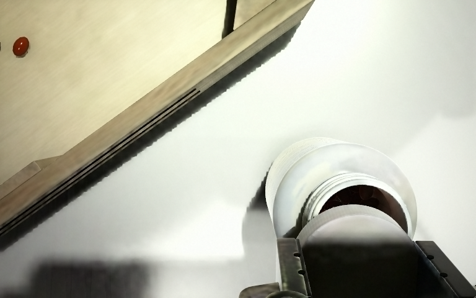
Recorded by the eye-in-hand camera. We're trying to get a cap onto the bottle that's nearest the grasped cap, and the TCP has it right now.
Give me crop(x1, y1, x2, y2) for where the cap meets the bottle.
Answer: crop(210, 48, 460, 298)
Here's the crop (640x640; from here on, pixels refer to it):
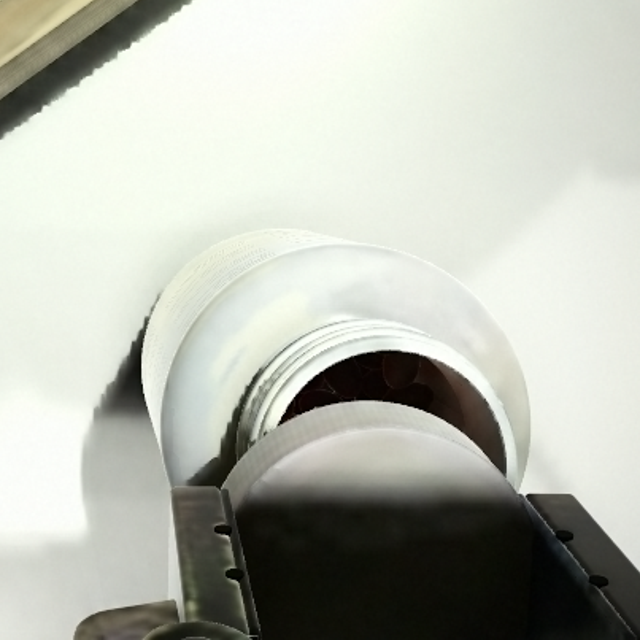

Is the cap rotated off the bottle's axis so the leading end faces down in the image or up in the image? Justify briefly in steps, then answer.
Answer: Leading end at [360, 550]
10 mm back along its center line: [377, 582]
If it were straight, that would be at [379, 574]
The difference has a component of 7.7 px down in the image
At about 8.09 px/mm, that's 7.7 / 8.09 = 1.0 mm
Its back end leans asin(1.0 / 10) = 6° that way, so its leading end points up in the image
Answer: Up

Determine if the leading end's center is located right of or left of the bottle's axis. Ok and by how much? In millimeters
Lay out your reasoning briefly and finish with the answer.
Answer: Leading end at [360, 550], bottle at [387, 467]
Gap along the axis ≈ 3.9 mm
Pushed straight on, it lands at [354, 541]
Its miss has a component of 32.2 px left
Scale that way ≈ 7.6 px/mm
Offset = 32.2 / 7.6 = 4.2 mm
Answer: 4.2 mm left

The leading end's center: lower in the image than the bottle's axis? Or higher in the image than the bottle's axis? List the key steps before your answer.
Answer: Leading end at [360, 550], bottle at [387, 467]
Gap along the axis ≈ 3.9 mm
Pushed straight on, it lands at [354, 541]
Its miss has a component of 74.0 px down in the image
Scale that way ≈ 7.48 px/mm
Offset = 74.0 / 7.48 = 9.9 mm
Answer: Lower
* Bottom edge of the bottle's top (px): [385, 597]
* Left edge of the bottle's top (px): [255, 467]
